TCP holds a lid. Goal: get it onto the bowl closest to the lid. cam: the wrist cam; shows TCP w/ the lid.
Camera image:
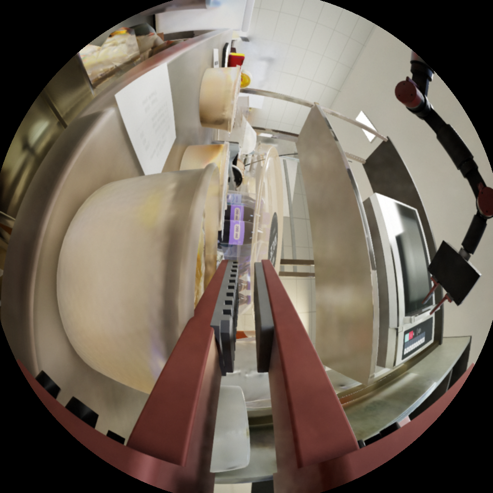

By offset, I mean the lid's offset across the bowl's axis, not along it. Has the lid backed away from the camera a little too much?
Yes
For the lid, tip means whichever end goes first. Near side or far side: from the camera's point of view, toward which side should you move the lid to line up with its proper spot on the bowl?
Near side
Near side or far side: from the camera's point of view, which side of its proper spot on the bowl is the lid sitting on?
Far side
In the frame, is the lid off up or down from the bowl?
up
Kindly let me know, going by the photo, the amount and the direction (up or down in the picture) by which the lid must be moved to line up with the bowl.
Down, 35 mm
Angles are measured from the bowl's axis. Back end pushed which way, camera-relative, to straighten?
Away from the camera.
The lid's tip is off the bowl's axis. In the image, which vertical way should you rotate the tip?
Down
